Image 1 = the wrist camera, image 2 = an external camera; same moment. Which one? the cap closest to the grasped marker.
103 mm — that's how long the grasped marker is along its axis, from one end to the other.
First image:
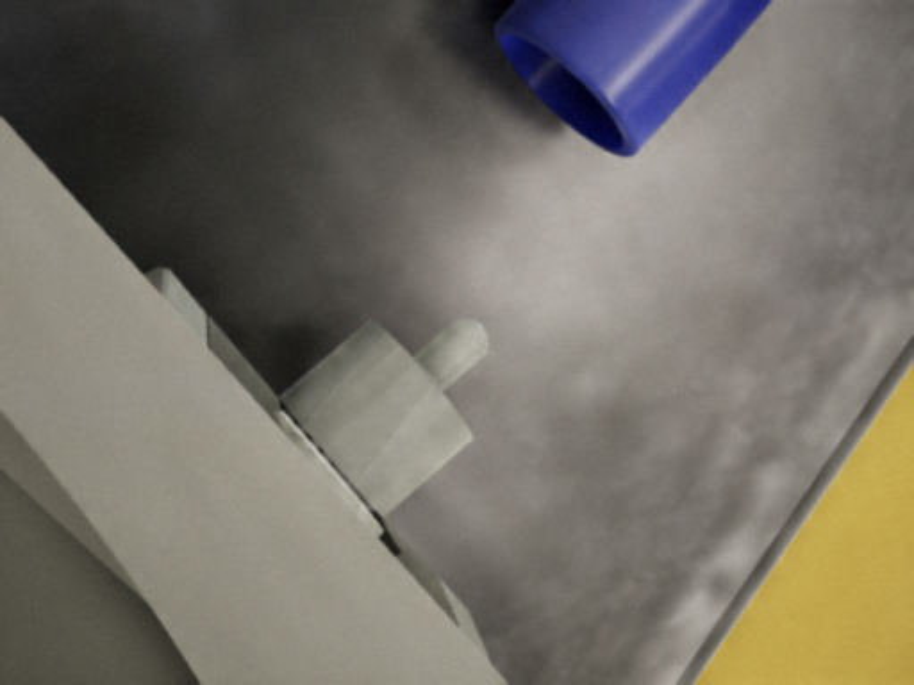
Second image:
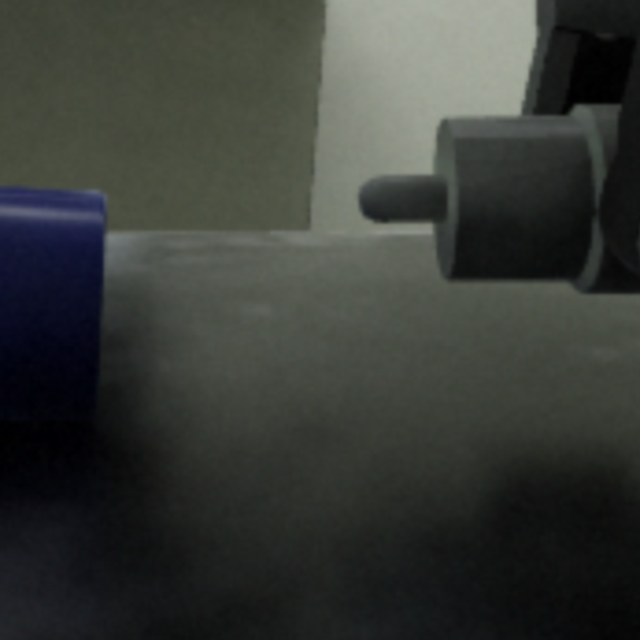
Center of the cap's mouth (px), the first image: x=562, y=93
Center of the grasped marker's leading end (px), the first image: x=482, y=327
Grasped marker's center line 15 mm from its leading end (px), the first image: x=354, y=437
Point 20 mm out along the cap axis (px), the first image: x=420, y=250
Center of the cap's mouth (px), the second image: x=101, y=304
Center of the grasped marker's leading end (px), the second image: x=357, y=199
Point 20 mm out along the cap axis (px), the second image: x=347, y=314
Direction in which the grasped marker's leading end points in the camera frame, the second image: [-0.99, 0.01, 0.10]
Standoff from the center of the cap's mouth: 21.5 mm
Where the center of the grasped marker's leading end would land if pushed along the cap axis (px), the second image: x=107, y=187
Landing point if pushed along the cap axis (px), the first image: x=643, y=148

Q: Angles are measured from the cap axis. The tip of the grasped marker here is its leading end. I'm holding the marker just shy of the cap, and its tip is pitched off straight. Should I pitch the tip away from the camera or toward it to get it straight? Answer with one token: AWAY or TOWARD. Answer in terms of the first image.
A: TOWARD

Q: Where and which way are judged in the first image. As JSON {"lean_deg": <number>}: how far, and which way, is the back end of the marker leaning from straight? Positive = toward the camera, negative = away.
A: {"lean_deg": 8.6}

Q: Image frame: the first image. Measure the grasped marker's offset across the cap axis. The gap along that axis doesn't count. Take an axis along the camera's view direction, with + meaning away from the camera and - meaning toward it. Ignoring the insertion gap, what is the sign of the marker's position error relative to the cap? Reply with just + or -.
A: -

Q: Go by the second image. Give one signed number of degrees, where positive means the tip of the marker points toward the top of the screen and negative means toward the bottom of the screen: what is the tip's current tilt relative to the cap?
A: -2.4

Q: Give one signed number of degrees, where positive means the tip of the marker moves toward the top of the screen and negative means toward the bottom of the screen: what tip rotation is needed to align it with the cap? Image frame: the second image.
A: 2.4
